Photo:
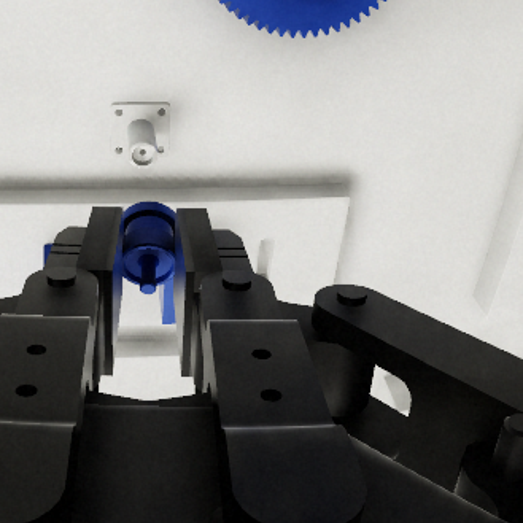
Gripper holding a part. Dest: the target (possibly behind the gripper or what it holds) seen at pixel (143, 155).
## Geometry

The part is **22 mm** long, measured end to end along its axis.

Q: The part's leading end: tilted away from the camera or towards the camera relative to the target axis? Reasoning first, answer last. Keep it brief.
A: If it were straight, the part would be seen about 35° from end-on
It's seen about 39° from end-on
Its rear end leans 39 - 35 = 4° away from the camera, so its leading end points towards the camera
So: towards
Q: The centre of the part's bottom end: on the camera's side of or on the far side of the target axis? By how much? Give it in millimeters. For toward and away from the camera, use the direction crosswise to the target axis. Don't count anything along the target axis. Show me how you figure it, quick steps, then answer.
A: Leading end at [149, 223], target at [143, 155]
Gap along the axis ≈ 29.0 mm
Pushed straight on, it lands at [142, 164]
Its miss has a component of 8.0 px away from the camera
Scale that way ≈ 3.17 px/mm
Offset = 8.0 / 3.17 = 2.5 mm
So: 2.5 mm to the far side
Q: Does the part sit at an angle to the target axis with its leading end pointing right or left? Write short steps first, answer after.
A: Leading end at [149, 223]
20 mm back along its center line: [148, 281]
If it were straight, that would be at [155, 275]
The difference has a component of 8.0 px left
At about 4.63 px/mm, that's 8.0 / 4.63 = 1.7 mm
Its rear end leans asin(1.7 / 20) = 5° that way, so its leading end points right
So: right
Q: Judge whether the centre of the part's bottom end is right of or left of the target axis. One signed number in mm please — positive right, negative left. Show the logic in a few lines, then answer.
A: Leading end at [149, 223], target at [143, 155]
Gap along the axis ≈ 29.0 mm
Pushed straight on, it lands at [142, 164]
Its miss has a component of 2.2 px left
Scale that way ≈ 3.65 px/mm
Offset = 2.2 / 3.65 = 0.6 mm
So: -0.6
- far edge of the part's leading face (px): [152, 246]
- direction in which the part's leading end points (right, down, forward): [0.00, -0.51, 0.86]
